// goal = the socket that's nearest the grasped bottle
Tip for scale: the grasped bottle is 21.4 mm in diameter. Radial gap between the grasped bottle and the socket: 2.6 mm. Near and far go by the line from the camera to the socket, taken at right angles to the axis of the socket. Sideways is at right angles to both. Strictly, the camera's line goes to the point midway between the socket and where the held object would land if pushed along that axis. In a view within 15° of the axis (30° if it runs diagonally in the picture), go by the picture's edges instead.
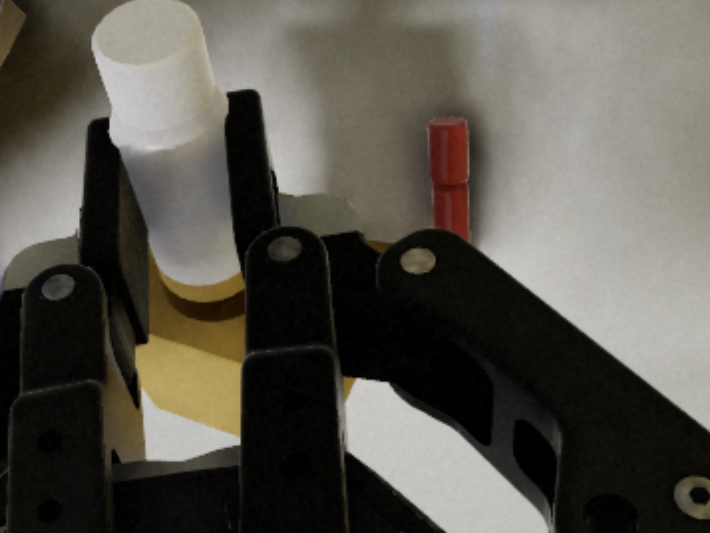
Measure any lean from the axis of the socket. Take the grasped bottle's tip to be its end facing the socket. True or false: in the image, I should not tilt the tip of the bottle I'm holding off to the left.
True

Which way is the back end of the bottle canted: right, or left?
It's canted right.

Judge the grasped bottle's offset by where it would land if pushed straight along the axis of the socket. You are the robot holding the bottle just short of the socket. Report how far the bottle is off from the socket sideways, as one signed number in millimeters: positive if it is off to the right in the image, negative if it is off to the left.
-1.7 mm

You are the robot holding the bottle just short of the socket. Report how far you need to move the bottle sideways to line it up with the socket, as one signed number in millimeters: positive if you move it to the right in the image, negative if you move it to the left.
+1.7 mm

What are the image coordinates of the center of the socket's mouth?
[222, 265]

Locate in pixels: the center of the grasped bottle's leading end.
[212, 263]

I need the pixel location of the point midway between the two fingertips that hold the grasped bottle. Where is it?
[182, 143]

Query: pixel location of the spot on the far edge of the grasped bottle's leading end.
[193, 228]

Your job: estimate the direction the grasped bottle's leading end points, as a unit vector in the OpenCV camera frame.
[0.12, 0.58, 0.80]

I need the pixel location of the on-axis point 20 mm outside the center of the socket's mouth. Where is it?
[192, 208]

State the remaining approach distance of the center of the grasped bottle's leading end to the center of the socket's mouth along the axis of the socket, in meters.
0.0017 m

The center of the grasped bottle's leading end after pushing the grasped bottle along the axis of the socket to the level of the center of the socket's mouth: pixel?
[214, 268]

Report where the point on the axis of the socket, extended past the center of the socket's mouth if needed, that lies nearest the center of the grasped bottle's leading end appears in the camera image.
[220, 261]

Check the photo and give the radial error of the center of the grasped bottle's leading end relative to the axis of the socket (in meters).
0.0018 m
